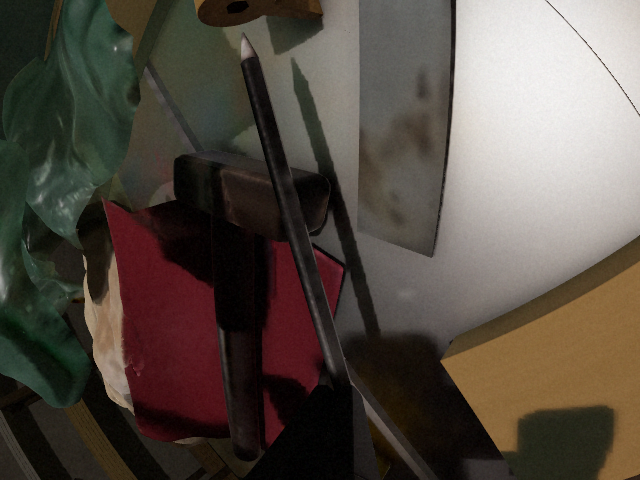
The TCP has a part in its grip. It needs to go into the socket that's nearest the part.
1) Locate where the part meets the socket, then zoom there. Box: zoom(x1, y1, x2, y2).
zoom(190, 0, 320, 130)
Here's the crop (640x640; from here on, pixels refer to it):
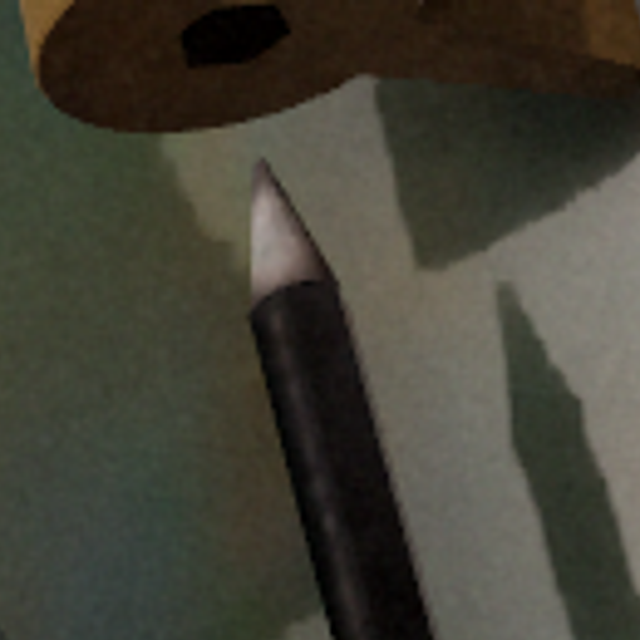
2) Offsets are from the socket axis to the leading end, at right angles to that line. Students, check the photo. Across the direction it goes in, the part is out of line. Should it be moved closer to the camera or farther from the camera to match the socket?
Closer
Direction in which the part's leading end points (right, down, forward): [-0.27, -0.96, -0.12]
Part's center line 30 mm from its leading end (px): (354, 523)
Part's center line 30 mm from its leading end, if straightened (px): (350, 533)
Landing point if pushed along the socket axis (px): (244, 98)
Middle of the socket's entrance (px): (230, 36)
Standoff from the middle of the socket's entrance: 5.9 mm
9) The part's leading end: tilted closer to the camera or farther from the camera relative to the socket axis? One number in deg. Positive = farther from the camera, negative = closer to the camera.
4
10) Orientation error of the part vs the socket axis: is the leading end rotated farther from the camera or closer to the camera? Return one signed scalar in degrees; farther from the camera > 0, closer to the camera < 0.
4
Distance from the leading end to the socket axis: 9.4 mm
